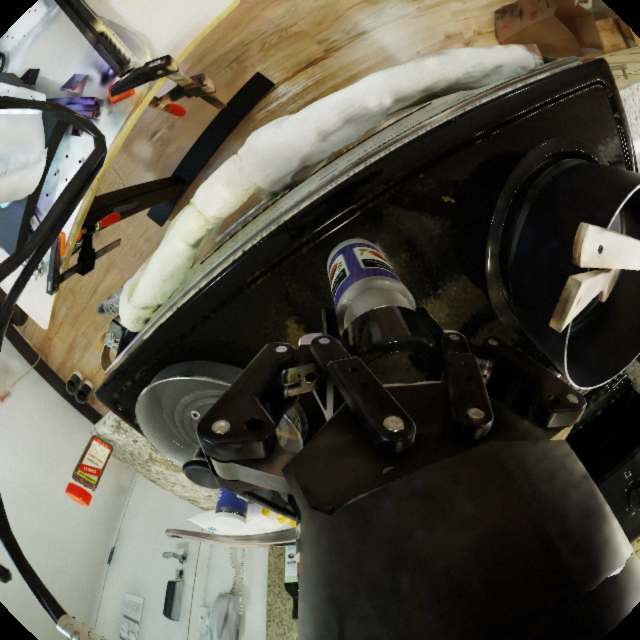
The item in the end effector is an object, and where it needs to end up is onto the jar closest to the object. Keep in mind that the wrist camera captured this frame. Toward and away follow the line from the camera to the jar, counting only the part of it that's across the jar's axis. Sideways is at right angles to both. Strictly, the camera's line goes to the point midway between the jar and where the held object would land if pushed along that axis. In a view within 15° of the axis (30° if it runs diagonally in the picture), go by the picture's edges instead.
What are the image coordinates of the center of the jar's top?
[385, 337]
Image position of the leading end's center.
[385, 342]
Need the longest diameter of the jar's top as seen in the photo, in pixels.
74
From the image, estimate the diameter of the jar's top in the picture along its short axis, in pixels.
59
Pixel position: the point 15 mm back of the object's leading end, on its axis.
[391, 365]
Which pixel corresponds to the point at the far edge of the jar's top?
[394, 363]
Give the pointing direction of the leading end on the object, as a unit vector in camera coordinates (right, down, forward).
[-0.03, -0.62, 0.78]
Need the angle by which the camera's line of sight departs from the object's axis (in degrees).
45
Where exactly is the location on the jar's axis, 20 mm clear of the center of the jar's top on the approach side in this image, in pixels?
[394, 362]
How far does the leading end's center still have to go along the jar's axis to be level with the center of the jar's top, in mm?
7.5 mm
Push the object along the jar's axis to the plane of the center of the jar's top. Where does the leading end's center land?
[381, 334]
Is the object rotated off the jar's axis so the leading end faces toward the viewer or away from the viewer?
toward
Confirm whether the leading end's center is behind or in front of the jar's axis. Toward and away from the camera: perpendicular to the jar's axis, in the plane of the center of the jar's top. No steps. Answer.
in front
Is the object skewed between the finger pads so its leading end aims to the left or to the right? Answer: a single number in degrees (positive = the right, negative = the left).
-1
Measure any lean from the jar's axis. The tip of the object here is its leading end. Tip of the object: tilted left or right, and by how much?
Right by 3°
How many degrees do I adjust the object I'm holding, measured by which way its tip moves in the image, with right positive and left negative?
-3°
